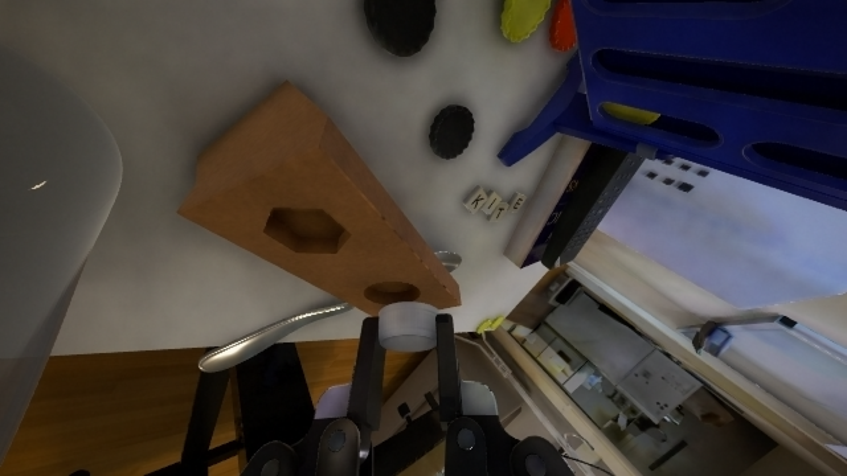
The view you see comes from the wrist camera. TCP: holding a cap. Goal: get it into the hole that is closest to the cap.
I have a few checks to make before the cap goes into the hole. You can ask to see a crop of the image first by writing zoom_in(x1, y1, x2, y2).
zoom_in(310, 200, 510, 400)
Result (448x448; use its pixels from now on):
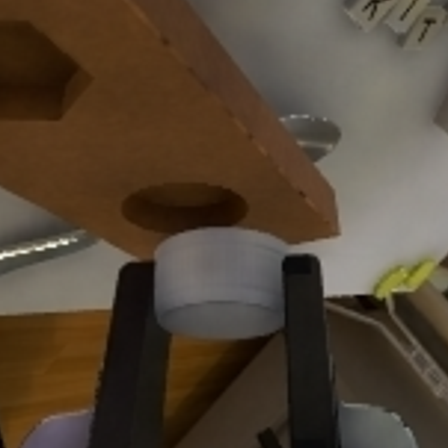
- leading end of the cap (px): x=224, y=256
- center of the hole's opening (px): x=185, y=210
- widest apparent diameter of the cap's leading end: 137 px
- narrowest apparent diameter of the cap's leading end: 54 px
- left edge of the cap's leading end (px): x=155, y=255
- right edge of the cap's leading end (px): x=291, y=257
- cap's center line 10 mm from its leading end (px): x=223, y=306
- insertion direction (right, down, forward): [-0.05, -0.81, 0.58]
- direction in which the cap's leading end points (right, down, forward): [-0.01, -0.78, 0.63]
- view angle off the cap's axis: 67.8 deg
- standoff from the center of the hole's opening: 15.6 mm
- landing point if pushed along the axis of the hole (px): x=223, y=187
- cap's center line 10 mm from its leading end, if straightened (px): x=224, y=306

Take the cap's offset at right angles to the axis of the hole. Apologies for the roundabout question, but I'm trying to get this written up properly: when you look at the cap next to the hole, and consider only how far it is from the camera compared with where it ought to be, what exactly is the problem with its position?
It's too close to the camera

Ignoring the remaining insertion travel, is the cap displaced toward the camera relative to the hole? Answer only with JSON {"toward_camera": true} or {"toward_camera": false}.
{"toward_camera": true}

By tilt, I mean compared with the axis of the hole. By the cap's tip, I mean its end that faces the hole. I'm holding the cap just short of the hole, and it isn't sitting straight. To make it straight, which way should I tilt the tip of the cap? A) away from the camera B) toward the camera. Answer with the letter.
B

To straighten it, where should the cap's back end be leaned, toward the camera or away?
It should be leaned away from the camera.
